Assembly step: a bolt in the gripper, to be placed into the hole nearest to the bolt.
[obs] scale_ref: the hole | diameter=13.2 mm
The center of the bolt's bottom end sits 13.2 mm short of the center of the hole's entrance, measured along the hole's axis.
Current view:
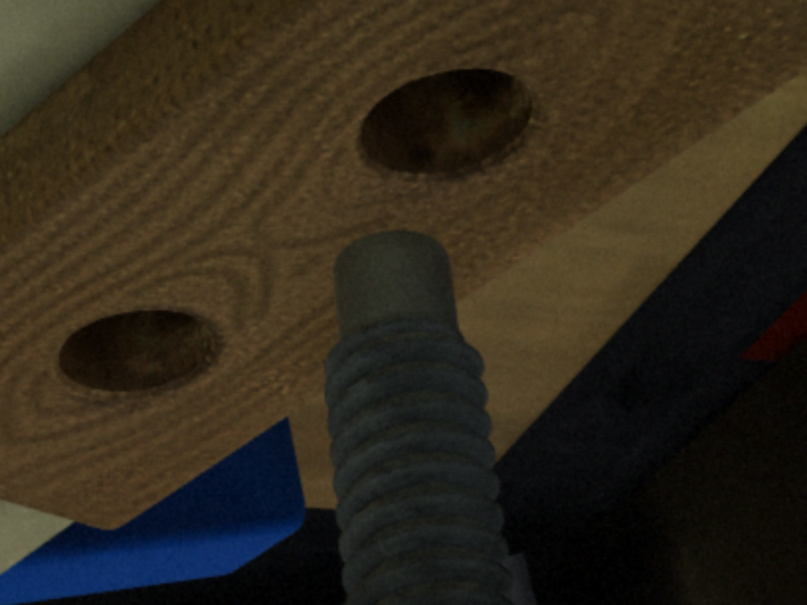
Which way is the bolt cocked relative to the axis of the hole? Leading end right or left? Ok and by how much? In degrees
5° right
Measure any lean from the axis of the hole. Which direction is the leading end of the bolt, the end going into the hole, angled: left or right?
right
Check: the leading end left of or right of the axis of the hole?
Left
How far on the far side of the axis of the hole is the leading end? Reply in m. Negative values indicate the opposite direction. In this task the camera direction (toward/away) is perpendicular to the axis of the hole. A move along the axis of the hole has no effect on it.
-0.004
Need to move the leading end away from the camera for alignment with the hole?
Yes
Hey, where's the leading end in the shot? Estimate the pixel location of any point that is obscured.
(390, 259)
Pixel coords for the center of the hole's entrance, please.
(447, 127)
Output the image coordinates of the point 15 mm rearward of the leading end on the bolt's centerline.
(410, 437)
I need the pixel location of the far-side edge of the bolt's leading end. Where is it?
(398, 290)
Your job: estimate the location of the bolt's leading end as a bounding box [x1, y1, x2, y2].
[331, 225, 448, 291]
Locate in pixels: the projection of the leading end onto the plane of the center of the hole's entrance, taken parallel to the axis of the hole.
(357, 115)
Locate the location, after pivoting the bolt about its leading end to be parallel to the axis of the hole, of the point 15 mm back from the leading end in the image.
(430, 436)
